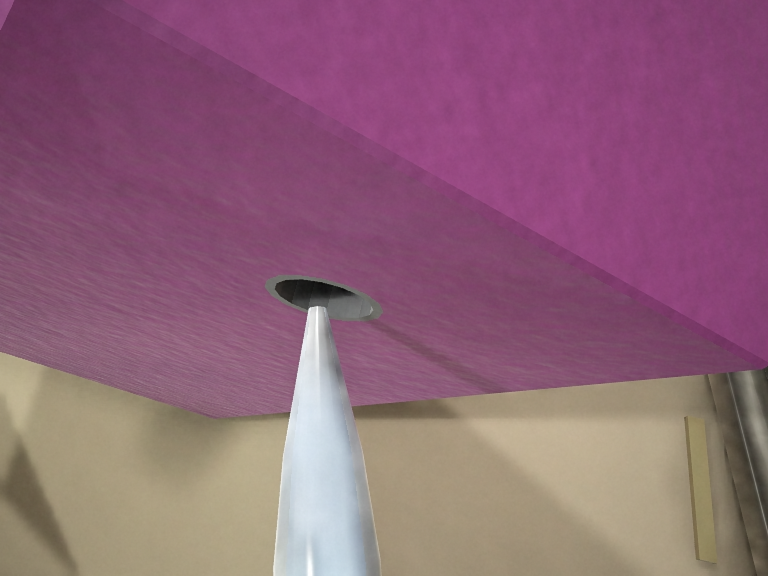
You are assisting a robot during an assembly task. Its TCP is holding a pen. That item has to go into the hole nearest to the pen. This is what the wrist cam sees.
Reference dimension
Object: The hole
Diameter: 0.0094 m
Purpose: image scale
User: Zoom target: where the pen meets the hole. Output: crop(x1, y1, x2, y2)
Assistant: crop(80, 146, 510, 576)
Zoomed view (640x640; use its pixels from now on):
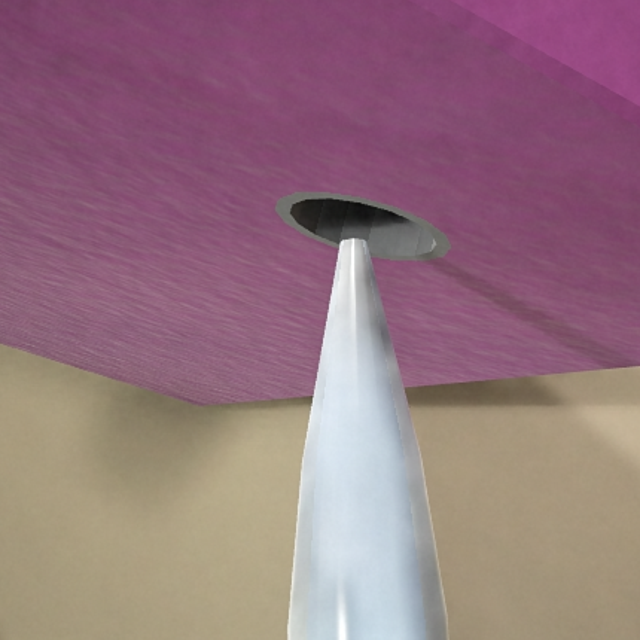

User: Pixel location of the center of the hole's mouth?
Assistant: [362, 228]

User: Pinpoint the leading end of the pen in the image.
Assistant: [353, 242]

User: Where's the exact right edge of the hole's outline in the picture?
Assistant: [435, 246]

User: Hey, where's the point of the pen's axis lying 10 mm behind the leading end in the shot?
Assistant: [359, 406]

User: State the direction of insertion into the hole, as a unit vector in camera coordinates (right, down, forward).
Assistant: [0.21, -0.92, 0.34]

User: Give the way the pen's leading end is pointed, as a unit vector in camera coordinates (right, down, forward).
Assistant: [-0.06, -0.95, 0.30]

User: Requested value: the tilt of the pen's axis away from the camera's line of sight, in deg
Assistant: 74

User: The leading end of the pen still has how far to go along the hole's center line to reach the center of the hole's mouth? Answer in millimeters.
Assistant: 2 mm

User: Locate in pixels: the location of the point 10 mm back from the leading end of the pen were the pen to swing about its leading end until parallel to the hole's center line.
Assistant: [313, 401]

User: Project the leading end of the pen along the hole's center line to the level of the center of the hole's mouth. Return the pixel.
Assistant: [359, 217]

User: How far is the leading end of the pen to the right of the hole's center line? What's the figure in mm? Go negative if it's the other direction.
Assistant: 0

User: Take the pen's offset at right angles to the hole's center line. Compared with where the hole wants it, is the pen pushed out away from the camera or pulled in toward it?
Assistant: Pulled in
